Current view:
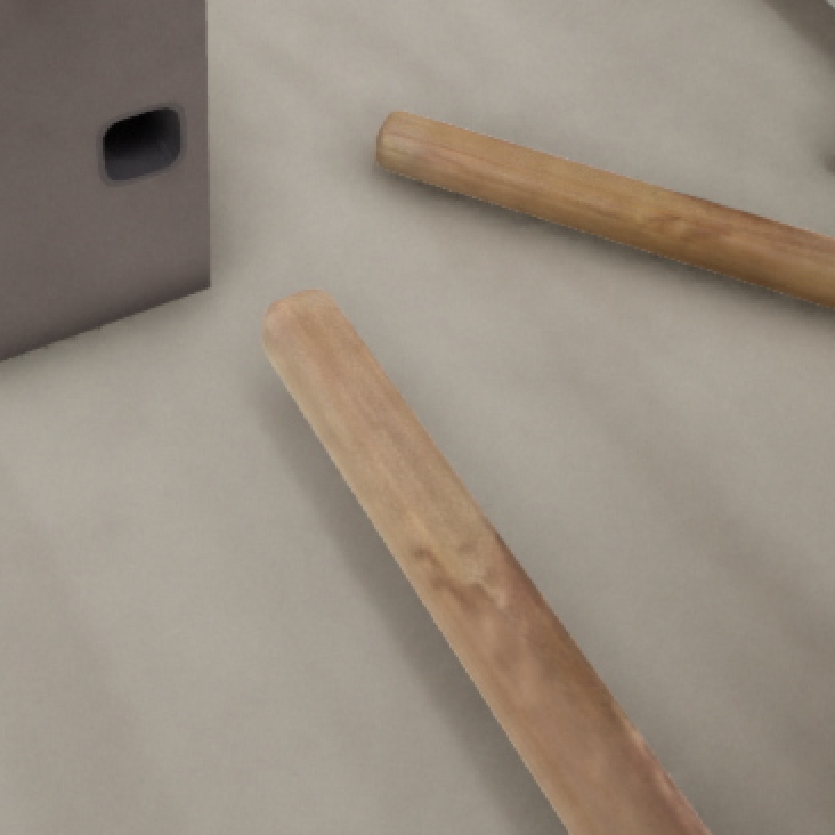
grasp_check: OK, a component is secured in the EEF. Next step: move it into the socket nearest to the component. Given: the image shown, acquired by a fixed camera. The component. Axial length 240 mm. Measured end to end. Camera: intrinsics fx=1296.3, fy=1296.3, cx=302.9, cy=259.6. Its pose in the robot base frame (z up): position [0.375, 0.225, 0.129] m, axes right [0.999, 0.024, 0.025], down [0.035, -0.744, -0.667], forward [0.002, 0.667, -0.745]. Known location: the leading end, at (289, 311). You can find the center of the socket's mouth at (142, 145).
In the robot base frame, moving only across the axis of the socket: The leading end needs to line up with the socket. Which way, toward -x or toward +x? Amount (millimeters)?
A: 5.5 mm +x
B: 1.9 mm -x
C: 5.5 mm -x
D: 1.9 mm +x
B

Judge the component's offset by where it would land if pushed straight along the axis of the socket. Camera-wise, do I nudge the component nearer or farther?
farther

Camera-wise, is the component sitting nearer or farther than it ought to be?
nearer

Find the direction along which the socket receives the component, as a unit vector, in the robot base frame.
[-0.48, 0.88, 0.00]

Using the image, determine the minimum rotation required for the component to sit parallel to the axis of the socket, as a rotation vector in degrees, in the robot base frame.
[-1, 0, -1]

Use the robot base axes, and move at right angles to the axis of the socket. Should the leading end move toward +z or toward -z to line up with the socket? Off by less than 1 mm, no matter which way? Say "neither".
-z

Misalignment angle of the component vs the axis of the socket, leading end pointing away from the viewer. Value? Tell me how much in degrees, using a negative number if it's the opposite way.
-1

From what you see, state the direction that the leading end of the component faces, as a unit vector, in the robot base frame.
[-0.49, 0.87, 0.01]

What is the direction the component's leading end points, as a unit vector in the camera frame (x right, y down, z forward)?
[-0.47, -0.67, 0.57]

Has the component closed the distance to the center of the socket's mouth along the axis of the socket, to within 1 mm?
no

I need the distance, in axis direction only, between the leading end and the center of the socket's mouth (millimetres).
32.0

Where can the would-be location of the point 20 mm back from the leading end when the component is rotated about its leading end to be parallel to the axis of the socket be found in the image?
(393, 470)

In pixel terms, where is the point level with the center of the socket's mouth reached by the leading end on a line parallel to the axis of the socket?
(157, 111)
